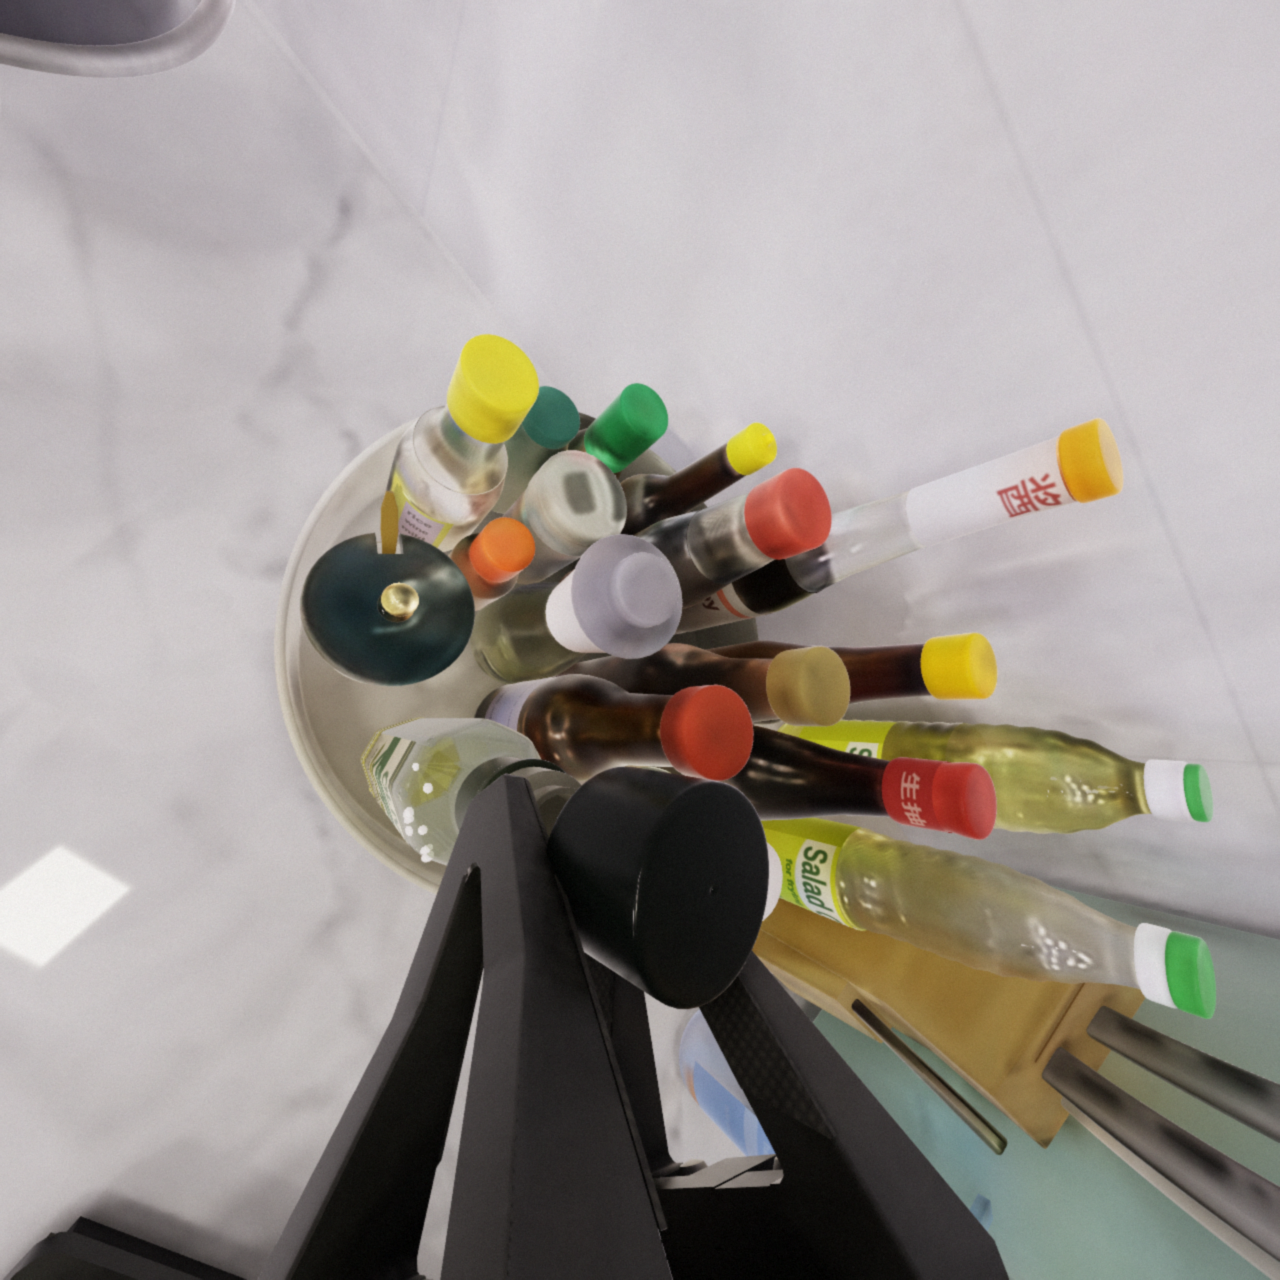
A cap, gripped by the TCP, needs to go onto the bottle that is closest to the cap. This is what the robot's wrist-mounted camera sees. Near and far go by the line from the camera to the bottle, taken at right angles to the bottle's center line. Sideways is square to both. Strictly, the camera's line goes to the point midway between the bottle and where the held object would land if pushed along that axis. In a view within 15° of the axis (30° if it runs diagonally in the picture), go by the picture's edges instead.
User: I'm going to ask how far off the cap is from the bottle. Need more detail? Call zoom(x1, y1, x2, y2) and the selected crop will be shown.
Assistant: zoom(440, 690, 730, 980)
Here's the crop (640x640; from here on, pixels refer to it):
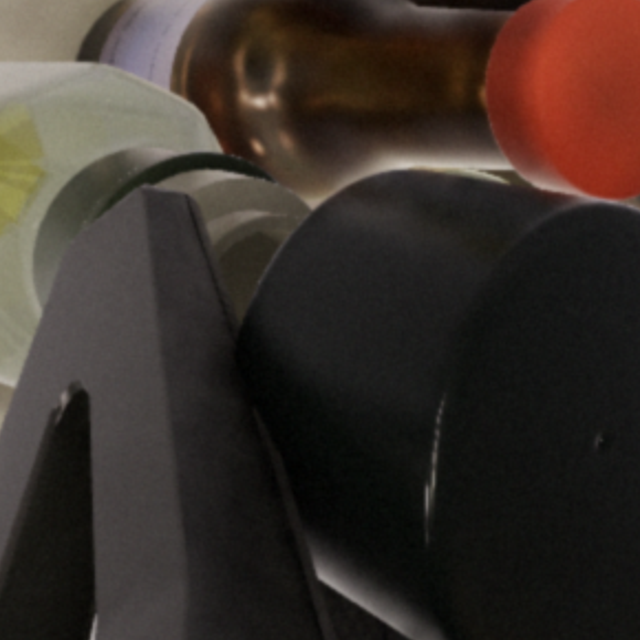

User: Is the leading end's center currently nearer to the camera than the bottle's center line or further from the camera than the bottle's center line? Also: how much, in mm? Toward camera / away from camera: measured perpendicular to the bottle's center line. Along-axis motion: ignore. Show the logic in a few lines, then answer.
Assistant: Leading end at [388, 361], bottle at [270, 312]
Gap along the axis ≈ 26.2 mm
Pushed straight on, it lands at [258, 300]
Its miss has a component of 15.9 px nearer to the camera
Scale that way ≈ 8.87 px/mm
Offset = 15.9 / 8.87 = 1.8 mm
Final answer: nearer, 1.8 mm

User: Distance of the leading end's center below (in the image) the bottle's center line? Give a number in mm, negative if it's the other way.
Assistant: -0.6

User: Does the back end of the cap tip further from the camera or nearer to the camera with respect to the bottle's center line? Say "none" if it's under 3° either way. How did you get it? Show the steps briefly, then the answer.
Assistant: If it were straight, the cap would be seen about 33° from end-on
It's seen about 43° from end-on
Its back end leans 43 - 33 = 10° further from the camera, so its leading end points nearer to the camera
Final answer: further
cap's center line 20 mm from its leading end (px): [579, 433]
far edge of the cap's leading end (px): [503, 418]
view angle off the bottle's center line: 27°
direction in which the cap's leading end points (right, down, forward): [-0.67, 0.08, 0.73]
